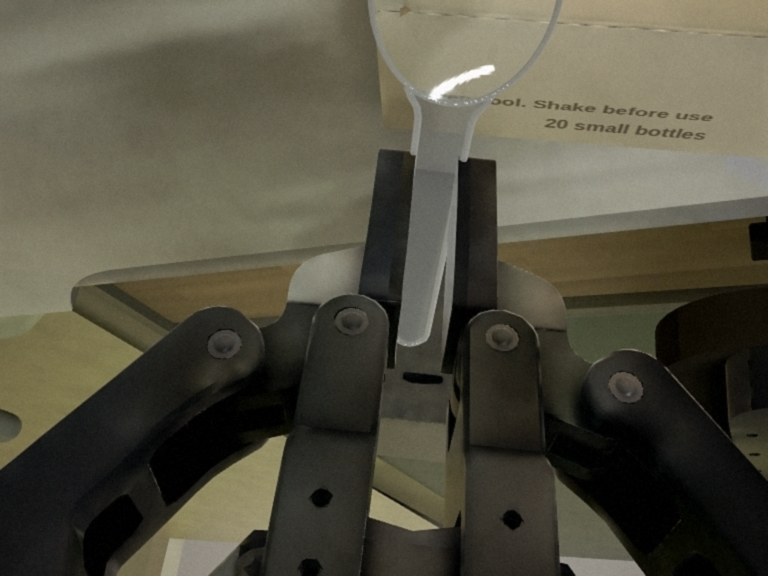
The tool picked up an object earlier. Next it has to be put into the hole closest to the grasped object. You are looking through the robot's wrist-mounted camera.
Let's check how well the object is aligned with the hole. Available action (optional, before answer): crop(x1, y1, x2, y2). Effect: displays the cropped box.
crop(320, 240, 490, 410)
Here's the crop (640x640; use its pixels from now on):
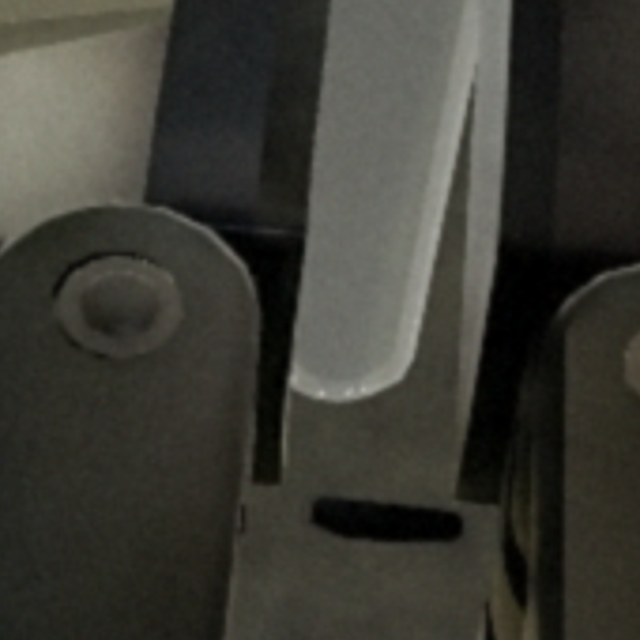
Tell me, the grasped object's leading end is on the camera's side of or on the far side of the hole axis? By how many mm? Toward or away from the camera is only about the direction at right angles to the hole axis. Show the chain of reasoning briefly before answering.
Leading end at [328, 391], hole at [385, 522]
Gap along the axis ≈ 17.5 mm
Pushed straight in, it lands at [313, 477]
Its miss has a component of 29.1 px away from the camera
Scale that way ≈ 12.88 px/mm
Offset = 29.1 / 12.88 = 2.3 mm
Answer: 2.3 mm to the far side
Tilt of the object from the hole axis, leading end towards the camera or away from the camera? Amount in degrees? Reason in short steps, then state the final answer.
If it were straight, the object would be seen about 22° from end-on
It's seen about 33° from end-on
Its rear end leans 33 - 22 = 11° away from the camera, so its leading end points towards the camera
Answer: 11° towards
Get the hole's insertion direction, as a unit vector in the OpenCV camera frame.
[-0.04, 0.43, 0.90]
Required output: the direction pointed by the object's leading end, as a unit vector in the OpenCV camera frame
[-0.07, 0.59, 0.80]
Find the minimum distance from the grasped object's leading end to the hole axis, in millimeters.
6.2
